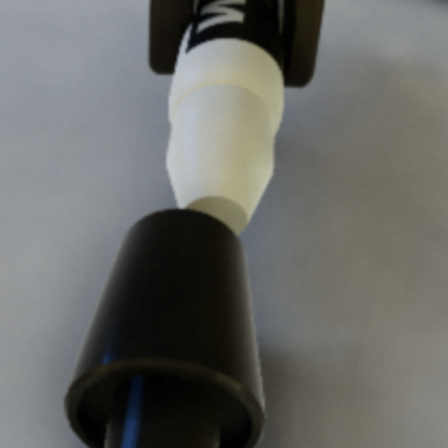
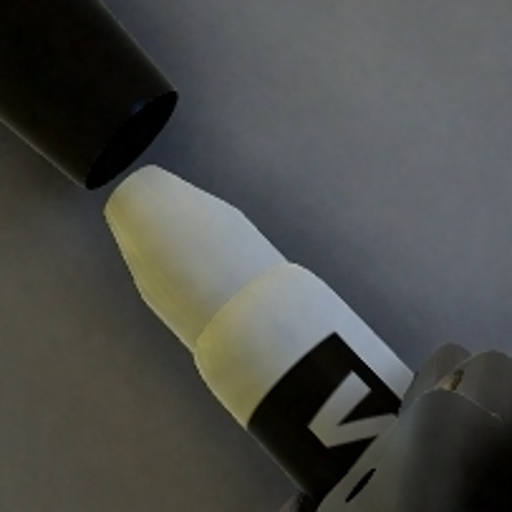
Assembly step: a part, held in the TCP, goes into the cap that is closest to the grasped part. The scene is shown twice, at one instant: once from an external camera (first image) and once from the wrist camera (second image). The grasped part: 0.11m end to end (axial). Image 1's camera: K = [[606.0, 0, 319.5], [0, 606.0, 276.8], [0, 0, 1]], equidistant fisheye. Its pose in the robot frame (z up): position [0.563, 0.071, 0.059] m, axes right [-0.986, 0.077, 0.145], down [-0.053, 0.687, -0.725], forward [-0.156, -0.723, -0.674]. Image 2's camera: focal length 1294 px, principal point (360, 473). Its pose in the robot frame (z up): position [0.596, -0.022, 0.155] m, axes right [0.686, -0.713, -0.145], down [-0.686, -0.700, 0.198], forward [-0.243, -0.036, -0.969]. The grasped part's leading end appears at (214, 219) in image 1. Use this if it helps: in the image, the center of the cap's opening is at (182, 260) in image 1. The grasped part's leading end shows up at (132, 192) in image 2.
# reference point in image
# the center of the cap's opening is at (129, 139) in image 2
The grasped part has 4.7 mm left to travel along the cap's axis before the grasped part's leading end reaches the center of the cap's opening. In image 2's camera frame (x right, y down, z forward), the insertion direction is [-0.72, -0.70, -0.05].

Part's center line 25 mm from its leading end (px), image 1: (226, 98)
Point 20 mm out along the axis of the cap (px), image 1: (195, 169)
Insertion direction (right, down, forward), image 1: [0.08, 0.68, -0.73]
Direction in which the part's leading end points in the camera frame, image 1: [0.05, 0.79, -0.61]
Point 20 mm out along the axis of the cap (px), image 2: (257, 265)
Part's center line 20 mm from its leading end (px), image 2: (252, 321)
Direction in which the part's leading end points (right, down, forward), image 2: [-0.68, -0.73, 0.12]
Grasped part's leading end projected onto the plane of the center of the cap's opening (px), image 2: (101, 162)
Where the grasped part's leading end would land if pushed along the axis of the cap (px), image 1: (212, 243)

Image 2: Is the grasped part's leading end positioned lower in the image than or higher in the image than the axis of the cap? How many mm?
4.0 mm lower

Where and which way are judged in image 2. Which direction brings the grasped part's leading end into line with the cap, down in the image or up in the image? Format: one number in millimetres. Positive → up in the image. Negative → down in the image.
4.0

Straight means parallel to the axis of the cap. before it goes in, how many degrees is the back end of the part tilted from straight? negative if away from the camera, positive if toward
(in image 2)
+10°

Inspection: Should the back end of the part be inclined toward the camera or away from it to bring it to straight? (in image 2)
The back end should be inclined 10° away from the camera.
